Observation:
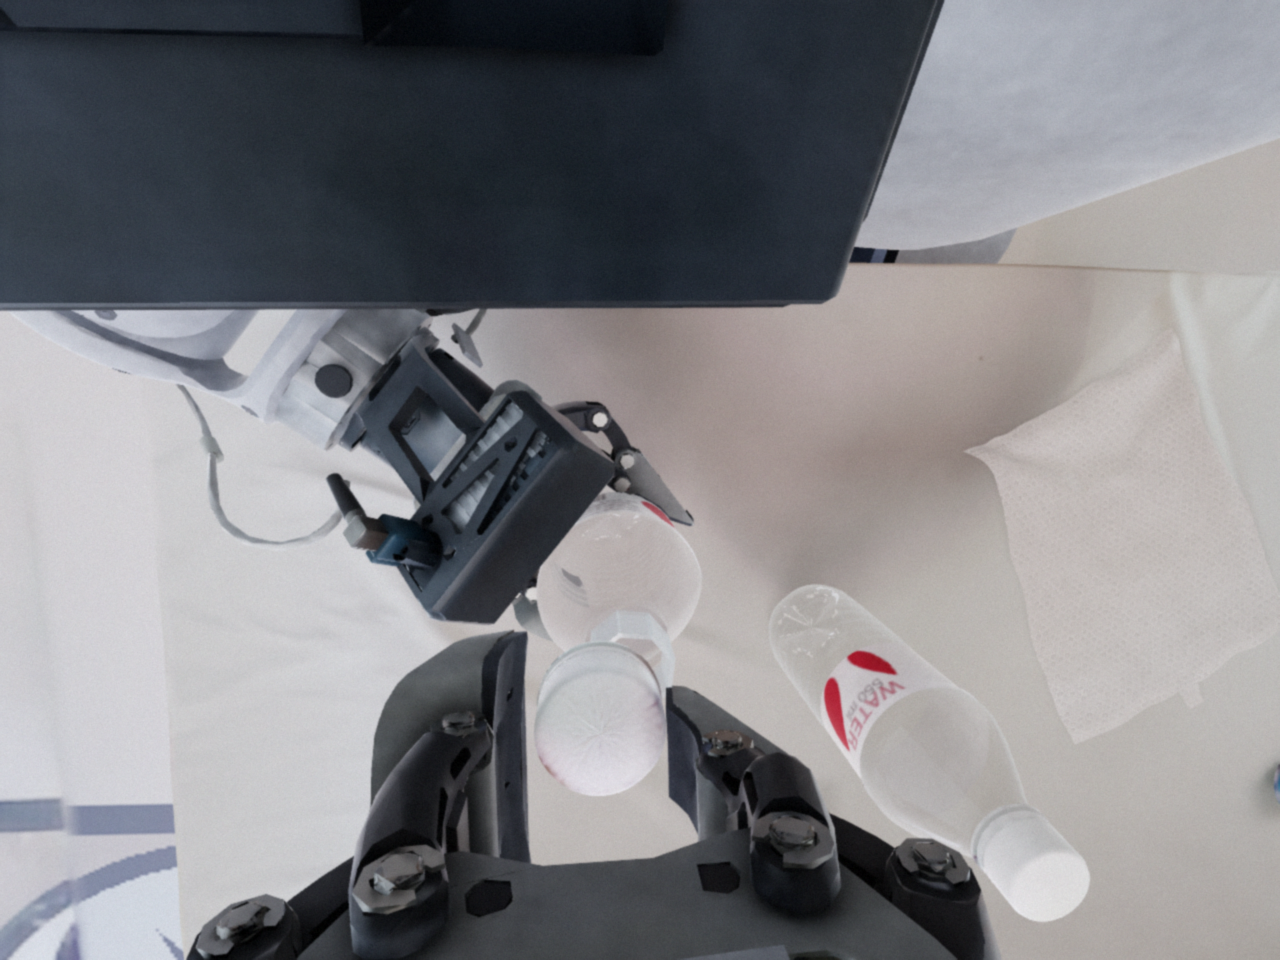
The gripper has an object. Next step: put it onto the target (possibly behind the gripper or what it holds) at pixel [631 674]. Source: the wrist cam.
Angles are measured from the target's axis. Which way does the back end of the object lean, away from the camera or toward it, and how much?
Toward the camera, 8 degrees.

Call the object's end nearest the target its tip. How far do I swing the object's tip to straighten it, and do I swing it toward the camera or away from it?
8°, toward the camera

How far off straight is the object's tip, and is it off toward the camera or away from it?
8°, away from the camera

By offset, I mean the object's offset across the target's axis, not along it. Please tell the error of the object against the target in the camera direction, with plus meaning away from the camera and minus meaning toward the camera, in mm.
-2.4 mm

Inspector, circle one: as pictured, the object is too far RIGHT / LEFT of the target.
Left

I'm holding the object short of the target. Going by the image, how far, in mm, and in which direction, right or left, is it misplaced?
9.7 mm, left
